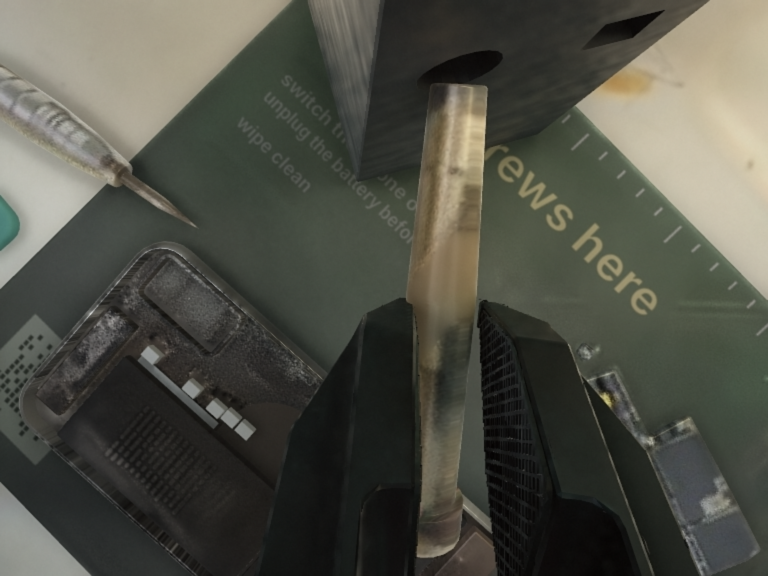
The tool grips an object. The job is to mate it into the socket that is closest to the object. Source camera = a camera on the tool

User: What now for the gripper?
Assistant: Swing the object's back end 20.7 degrees to the right and 14.1 degrees nearer to the camera, pivoting on its leading end. Then push it straight in.
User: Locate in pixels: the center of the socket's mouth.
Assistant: (459, 71)
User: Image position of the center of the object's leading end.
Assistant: (459, 84)
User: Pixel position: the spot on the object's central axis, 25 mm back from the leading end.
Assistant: (446, 238)
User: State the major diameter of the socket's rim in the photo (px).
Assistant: 91
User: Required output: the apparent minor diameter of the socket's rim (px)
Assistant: 27
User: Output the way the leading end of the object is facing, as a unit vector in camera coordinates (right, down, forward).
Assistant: [0.05, -0.95, -0.32]
